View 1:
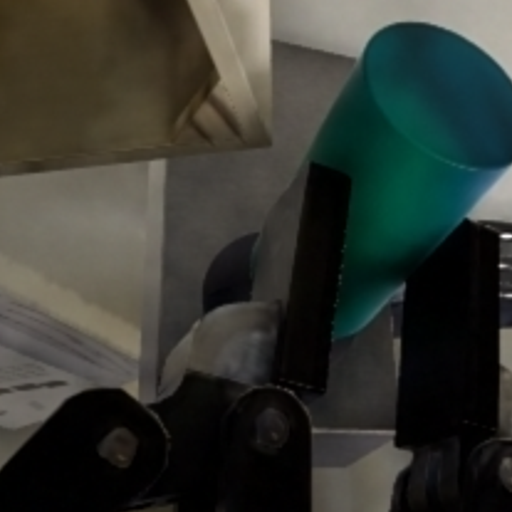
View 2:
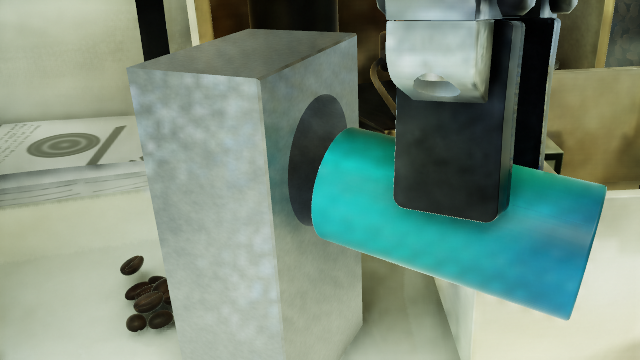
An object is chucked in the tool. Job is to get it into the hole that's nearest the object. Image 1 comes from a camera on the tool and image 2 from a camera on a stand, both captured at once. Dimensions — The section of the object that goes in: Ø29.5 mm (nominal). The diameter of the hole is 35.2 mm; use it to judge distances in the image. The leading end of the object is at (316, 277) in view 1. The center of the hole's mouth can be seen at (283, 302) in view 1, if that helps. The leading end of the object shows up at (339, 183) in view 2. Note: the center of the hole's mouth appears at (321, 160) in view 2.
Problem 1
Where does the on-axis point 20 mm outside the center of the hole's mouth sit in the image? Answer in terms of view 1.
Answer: (311, 263)
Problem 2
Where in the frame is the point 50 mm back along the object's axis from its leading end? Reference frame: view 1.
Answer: (424, 126)
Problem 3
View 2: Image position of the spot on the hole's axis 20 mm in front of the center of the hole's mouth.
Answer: (392, 171)
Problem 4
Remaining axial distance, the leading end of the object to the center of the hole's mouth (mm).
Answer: 7.6 mm
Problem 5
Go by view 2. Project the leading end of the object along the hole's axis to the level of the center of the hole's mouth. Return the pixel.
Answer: (312, 178)
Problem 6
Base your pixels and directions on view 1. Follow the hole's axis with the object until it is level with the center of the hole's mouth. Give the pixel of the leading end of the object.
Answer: (305, 291)
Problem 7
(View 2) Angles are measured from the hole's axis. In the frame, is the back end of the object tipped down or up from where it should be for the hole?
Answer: down
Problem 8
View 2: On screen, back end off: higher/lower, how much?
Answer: Lower, 6°
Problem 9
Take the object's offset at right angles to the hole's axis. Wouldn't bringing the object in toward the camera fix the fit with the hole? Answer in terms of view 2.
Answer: No
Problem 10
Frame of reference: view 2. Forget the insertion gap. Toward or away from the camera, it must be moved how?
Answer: Away from the camera
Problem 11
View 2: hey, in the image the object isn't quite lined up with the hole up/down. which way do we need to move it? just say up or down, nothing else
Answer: up
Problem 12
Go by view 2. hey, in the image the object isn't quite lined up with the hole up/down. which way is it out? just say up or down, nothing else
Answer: down
